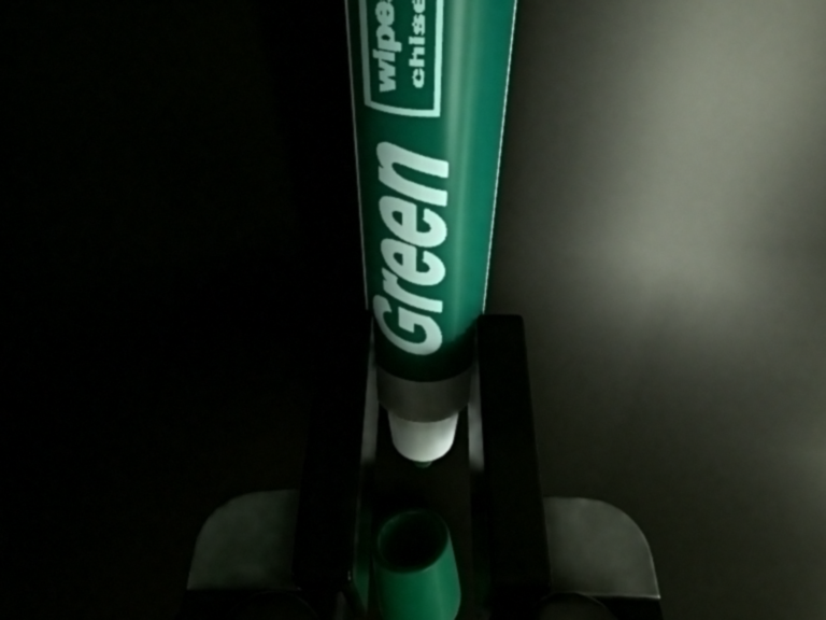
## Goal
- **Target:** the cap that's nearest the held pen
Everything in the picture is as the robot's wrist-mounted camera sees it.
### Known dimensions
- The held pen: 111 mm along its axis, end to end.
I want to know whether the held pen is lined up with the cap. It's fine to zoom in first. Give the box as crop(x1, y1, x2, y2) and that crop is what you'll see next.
crop(220, 180, 660, 620)
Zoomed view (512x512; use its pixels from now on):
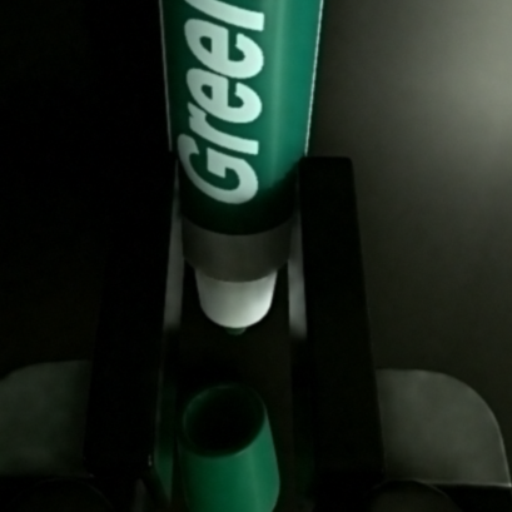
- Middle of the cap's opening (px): (220, 417)
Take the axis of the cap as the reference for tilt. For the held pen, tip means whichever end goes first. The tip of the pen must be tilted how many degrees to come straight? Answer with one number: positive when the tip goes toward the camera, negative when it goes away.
+8°
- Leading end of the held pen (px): (234, 327)
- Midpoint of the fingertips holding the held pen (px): (236, 192)
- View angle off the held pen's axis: 37°
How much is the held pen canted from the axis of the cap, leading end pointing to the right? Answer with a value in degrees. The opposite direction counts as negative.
-8
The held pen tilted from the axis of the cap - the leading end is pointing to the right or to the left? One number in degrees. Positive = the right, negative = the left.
-8
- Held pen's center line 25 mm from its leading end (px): (236, 217)
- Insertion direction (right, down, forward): [0.16, 0.82, 0.54]
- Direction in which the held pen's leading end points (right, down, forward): [0.00, 0.77, 0.64]
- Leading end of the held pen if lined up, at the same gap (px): (199, 338)
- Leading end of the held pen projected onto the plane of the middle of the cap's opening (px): (252, 406)
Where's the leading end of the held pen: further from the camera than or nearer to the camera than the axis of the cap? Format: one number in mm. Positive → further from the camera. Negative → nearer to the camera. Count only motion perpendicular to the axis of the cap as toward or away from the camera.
0.5
